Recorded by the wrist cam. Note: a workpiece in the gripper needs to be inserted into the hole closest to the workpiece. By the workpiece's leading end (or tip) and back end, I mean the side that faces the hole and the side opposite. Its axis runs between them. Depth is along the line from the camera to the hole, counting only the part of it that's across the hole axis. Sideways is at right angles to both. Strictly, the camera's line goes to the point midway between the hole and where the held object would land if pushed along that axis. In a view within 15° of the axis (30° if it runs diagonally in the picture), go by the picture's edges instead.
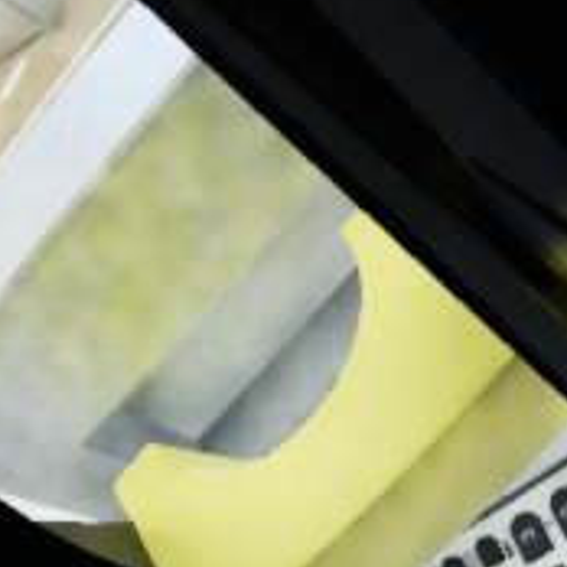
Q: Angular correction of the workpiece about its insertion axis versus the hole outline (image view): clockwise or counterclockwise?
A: clockwise

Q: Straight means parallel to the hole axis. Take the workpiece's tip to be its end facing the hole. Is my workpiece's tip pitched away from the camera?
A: No.

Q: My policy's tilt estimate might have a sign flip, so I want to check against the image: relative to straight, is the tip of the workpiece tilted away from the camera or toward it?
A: The tip is tilted toward the camera.
